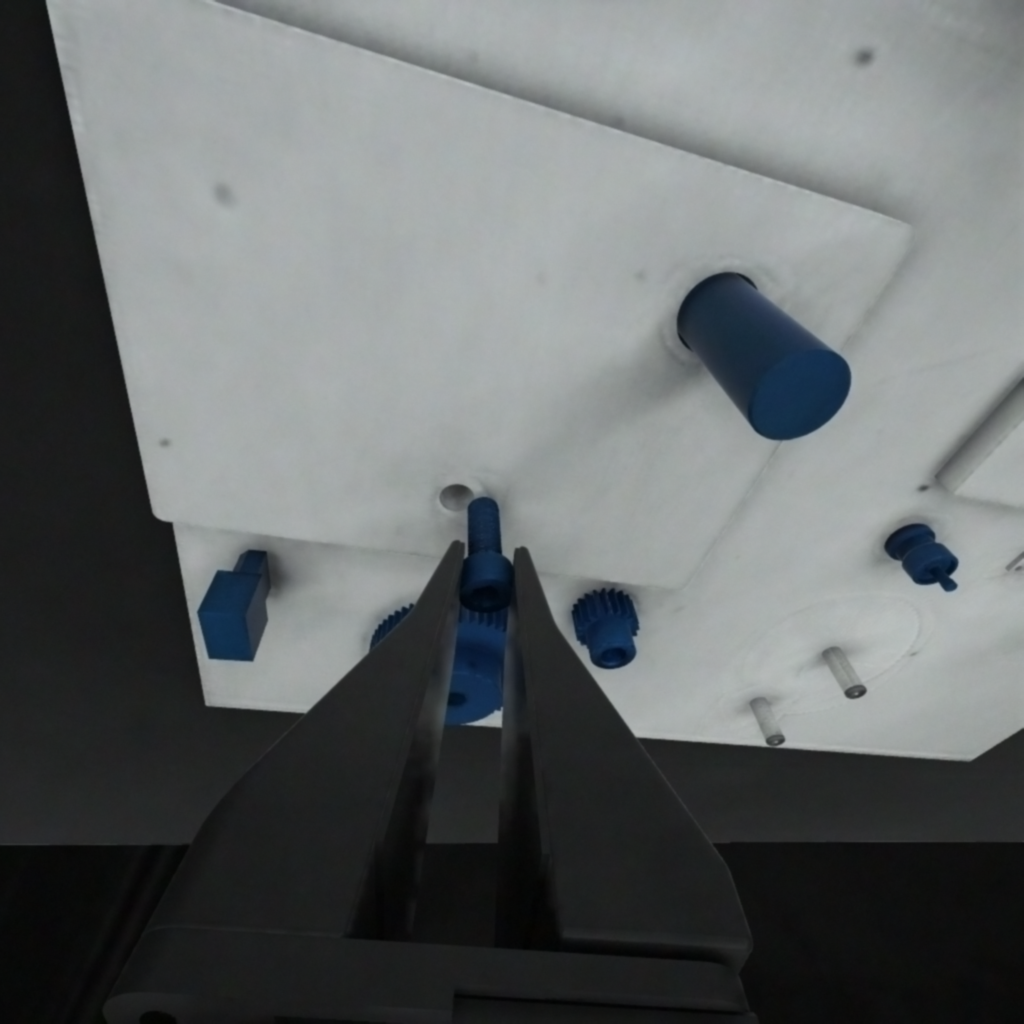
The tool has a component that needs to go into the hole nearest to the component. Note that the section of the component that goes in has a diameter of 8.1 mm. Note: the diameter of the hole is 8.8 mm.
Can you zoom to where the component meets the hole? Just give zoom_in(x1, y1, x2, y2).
zoom_in(410, 460, 570, 620)
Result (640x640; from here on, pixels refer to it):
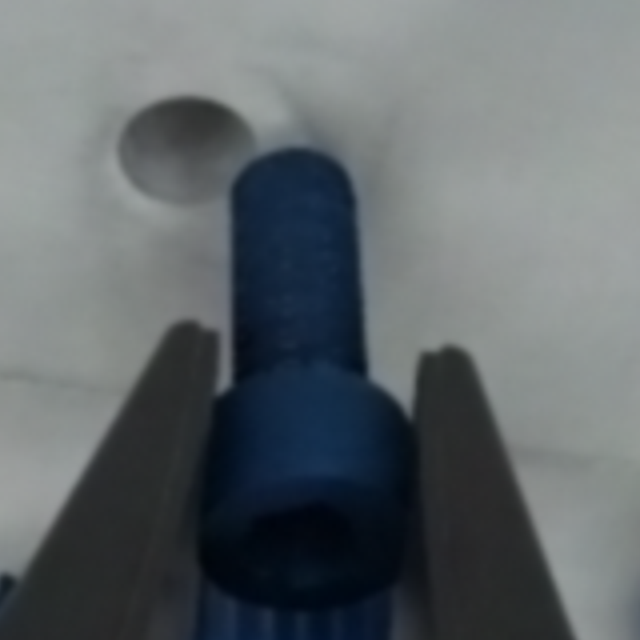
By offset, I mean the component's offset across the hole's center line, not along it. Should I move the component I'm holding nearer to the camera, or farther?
I should move it nearer.
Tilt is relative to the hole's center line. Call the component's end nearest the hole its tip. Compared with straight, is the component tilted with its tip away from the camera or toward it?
It's tilted with its tip toward the camera.
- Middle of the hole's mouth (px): [188, 154]
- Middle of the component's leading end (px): [293, 194]
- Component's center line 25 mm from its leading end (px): [305, 501]
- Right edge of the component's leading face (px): [356, 194]
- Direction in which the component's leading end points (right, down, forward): [-0.07, -0.69, 0.72]
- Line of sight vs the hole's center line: 38.2°
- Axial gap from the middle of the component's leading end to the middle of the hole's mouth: 0.0024 m
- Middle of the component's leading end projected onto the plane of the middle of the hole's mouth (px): [292, 171]
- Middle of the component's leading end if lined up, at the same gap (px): [187, 178]
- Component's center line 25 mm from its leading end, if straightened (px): [302, 479]
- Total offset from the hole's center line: 0.0069 m
